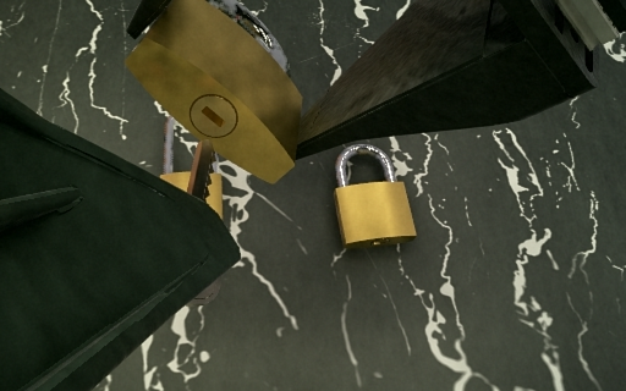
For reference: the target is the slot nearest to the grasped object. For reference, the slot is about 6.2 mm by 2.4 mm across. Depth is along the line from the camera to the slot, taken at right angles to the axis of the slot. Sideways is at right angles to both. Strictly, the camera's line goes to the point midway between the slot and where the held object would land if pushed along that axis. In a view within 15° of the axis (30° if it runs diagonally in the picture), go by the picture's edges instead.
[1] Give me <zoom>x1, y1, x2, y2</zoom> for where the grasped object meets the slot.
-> <zoom>140, 70, 280, 210</zoom>
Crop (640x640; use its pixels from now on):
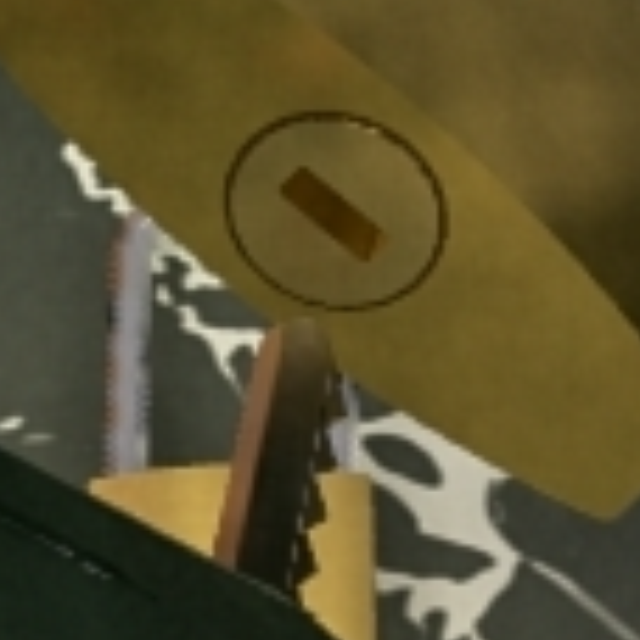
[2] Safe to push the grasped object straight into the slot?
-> Not yet. Swing the grasped object's tail end 5° left and 11° closer to the camera, pivoting on its leading end. Turn it 10° counterclockwise, as seen from its tail end. Then guide it straight in.
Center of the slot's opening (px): (334, 215)
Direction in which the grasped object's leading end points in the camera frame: [0.02, -0.74, 0.68]
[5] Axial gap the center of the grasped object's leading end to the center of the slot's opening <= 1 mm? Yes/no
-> No
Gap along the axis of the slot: 11.3 mm
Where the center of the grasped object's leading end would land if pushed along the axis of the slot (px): (342, 222)
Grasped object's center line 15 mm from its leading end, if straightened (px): (246, 495)
